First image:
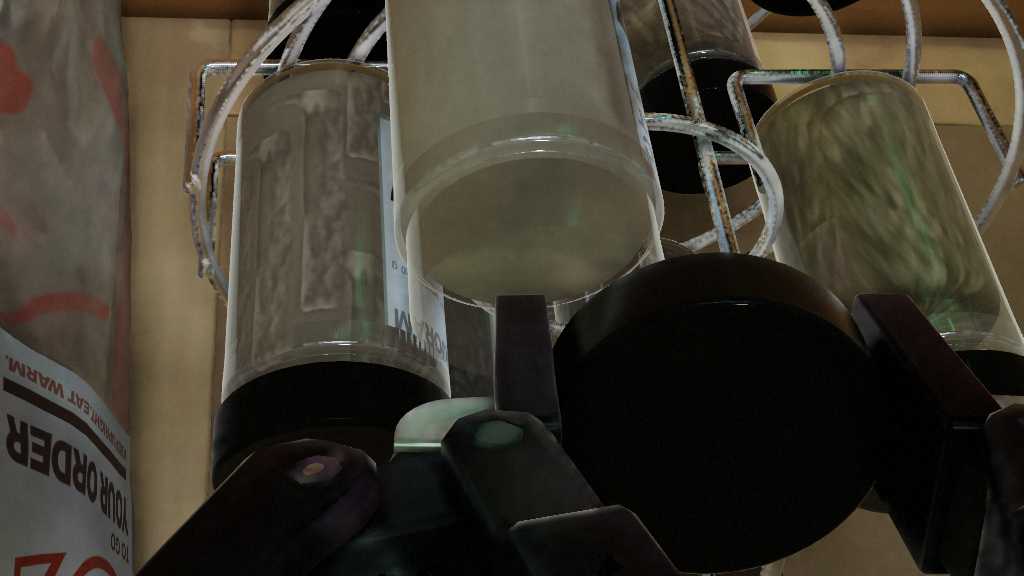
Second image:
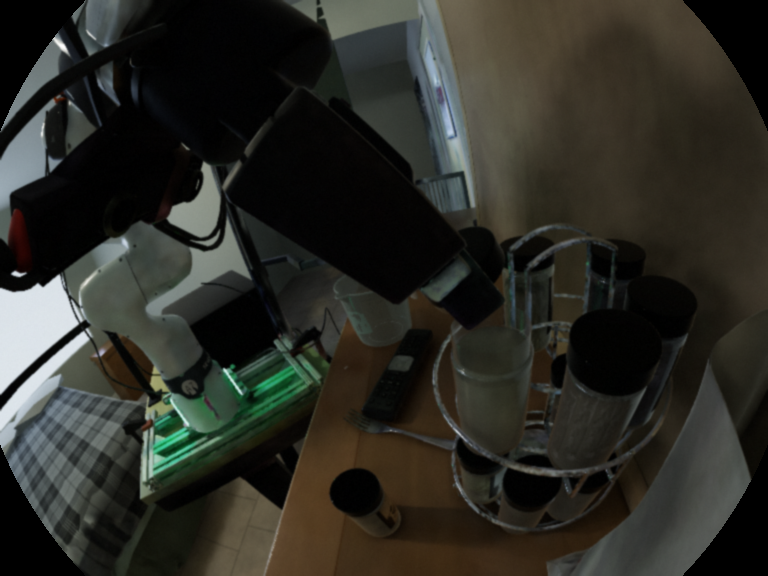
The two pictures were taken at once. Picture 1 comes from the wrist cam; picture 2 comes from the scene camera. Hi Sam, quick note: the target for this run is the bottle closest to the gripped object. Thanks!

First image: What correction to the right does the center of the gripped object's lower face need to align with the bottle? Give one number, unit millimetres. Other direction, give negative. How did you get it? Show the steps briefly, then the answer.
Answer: Leading end at [704, 393], bottle at [531, 237]
Gap along the axis ≈ 34.0 mm
Pushed straight on, it lands at [662, 207]
Its miss has a component of 134.0 px to the right
Scale that way ≈ 6.39 px/mm
Offset = 134.0 / 6.39 = 21.0 mm
Final answer: -21.0
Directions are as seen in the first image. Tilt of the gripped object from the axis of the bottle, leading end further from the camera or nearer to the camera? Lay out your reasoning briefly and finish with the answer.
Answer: If it were straight, the gripped object would be seen about 60° from end-on
It's seen about 36° from end-on
Its tail end leans 60 - 36 = 24° nearer to the camera, so its leading end points further from the camera
Final answer: Further
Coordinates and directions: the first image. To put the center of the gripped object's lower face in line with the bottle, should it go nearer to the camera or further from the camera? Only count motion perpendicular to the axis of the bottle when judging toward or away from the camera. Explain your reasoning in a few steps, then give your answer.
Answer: The first image: leading end at [704, 393], bottle at [531, 237]
The second image: leading end at [464, 273], bottle at [491, 347]
Let g be the gap along the axis, d the offset away from the first image's camera, and s the offset to the right in the first image
s ≈ 21.0 mm
In the first image it looks 24.8 mm out along the axis: 0.78 g + 0.62 d - 0.04 s = 24.8
In the second image it looks -10.9 mm across the axis (right is positive): 0.89 d - 0.46 s = -10.9
Solving: g = 34.0 mm, d = -1.4 mm
Final answer: Further
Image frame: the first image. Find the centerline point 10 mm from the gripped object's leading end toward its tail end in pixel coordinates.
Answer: [714, 438]
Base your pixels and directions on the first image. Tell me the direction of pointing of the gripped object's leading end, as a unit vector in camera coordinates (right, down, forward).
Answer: [0.00, -0.51, 0.86]
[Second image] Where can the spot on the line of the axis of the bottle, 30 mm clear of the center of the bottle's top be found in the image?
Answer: [488, 296]
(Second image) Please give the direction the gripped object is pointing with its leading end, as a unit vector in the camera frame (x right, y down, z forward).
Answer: [0.61, 0.67, 0.43]
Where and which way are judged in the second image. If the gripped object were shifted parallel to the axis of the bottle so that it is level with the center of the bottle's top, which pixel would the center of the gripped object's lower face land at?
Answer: [471, 328]
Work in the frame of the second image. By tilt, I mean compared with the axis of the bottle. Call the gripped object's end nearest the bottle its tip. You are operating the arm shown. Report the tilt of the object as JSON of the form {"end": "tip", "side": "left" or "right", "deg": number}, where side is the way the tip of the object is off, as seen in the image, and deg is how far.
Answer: {"end": "tip", "side": "right", "deg": 21}
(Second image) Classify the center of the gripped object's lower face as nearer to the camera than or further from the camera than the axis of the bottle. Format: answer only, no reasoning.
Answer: Further
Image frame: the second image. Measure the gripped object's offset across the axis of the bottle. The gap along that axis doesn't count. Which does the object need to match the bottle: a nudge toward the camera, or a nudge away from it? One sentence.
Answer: It needs a nudge toward the camera.
